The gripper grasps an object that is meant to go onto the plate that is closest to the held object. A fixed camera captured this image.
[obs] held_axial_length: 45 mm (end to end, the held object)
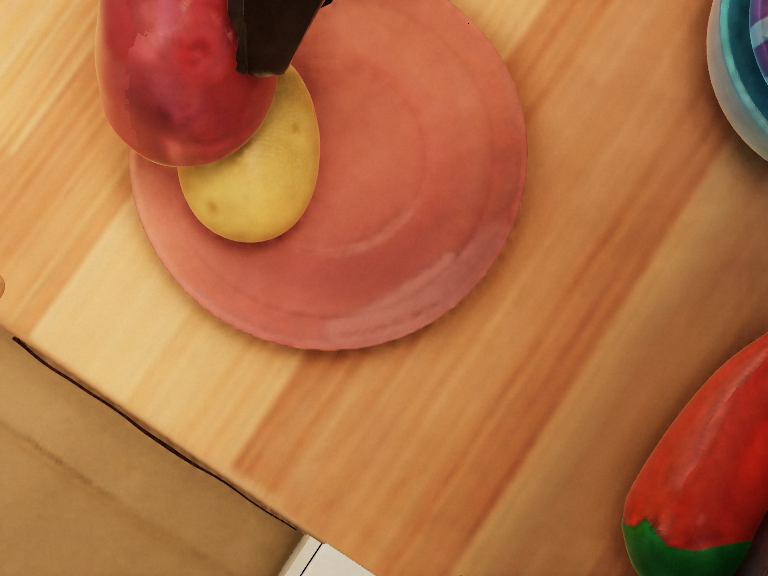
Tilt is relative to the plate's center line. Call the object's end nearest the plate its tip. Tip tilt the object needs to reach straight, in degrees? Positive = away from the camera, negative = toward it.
+9°

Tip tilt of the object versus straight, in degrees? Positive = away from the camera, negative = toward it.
-9°

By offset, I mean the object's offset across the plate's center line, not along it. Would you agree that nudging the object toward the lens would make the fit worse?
No

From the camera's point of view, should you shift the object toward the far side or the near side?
The near side

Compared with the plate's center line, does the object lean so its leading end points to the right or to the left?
Left

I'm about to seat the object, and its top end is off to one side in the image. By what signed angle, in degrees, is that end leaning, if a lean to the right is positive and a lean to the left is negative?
5°

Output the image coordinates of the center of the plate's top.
[329, 152]

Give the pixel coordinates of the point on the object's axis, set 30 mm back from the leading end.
[182, 10]

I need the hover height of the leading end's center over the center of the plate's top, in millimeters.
33.8 mm

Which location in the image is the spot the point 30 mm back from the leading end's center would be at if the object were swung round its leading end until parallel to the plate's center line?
[173, 35]

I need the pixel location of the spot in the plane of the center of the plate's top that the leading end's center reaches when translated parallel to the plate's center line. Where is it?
[210, 129]

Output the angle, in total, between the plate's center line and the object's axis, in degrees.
10°
